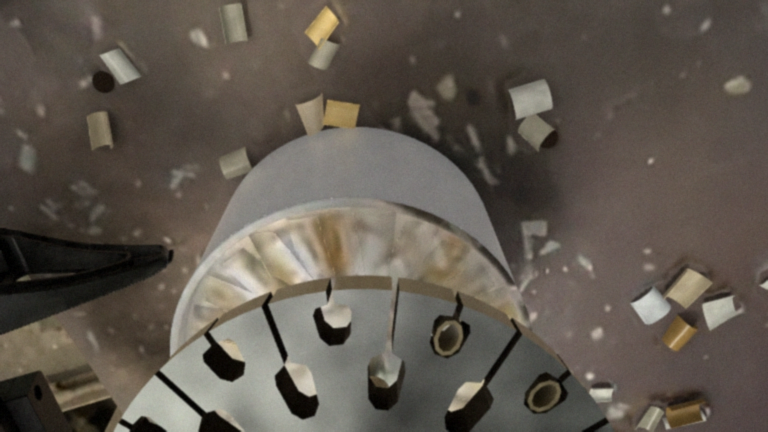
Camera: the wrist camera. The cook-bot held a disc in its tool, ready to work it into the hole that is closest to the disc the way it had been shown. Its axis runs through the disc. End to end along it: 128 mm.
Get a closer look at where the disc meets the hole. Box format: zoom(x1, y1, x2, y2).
zoom(280, 232, 480, 432)
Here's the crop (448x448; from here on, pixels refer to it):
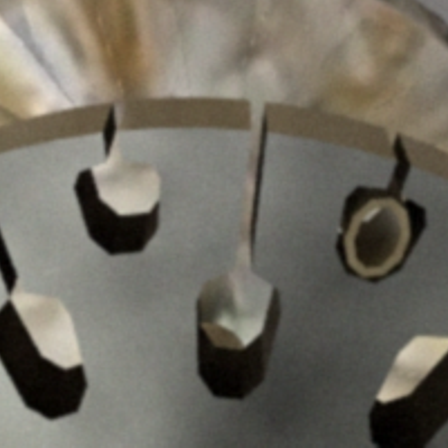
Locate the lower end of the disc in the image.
(207, 361)
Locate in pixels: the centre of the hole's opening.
(163, 294)
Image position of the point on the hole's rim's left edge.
(86, 293)
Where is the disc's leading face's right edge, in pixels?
(248, 362)
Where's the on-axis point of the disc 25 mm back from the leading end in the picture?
(203, 434)
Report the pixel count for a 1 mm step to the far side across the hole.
5.0
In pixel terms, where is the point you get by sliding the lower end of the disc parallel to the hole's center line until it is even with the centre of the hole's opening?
(207, 321)
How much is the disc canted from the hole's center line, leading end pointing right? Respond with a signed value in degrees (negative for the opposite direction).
2
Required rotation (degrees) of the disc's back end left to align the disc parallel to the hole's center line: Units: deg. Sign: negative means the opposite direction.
-2
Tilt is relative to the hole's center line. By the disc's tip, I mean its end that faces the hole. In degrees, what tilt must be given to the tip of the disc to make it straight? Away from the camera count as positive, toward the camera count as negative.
-15°
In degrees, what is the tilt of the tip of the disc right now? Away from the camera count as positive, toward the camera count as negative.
+15°
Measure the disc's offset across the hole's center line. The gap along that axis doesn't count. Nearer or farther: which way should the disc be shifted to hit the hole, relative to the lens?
Nearer
